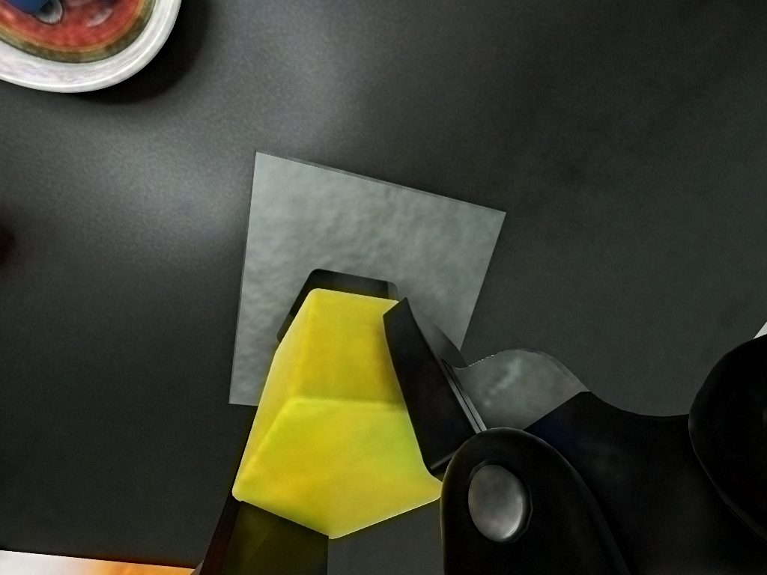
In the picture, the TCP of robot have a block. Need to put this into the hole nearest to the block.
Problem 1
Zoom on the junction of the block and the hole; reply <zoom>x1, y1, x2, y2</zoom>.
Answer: <zoom>170, 190, 530, 550</zoom>
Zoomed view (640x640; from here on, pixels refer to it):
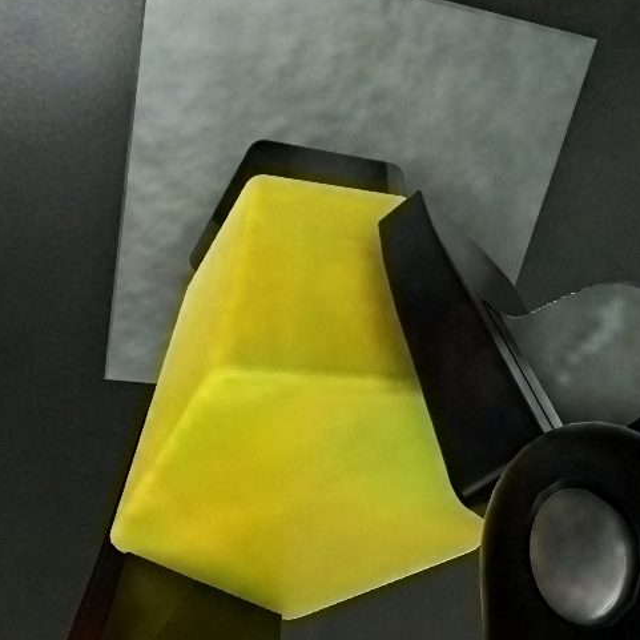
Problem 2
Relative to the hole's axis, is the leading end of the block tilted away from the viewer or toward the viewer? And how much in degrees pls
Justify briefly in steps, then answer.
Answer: Leading end at (314, 275)
30 mm back along its center line: (319, 427)
If it were straight, that would be at (320, 401)
The difference has a component of 27.1 px away from the viewer
At about 6.9 px/mm, that's 27.1 / 6.9 = 3.9 mm
Its tail end leans asin(3.9 / 30) = 7° that way, so its leading end points toward the viewer
Answer: toward, 7 degrees
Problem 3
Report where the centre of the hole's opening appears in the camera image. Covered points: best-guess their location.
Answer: (311, 245)
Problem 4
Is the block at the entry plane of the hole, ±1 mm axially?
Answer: no
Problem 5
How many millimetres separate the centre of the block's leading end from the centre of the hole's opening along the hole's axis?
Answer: 12.2 mm
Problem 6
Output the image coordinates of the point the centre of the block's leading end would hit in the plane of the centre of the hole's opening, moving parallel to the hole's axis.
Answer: (312, 243)
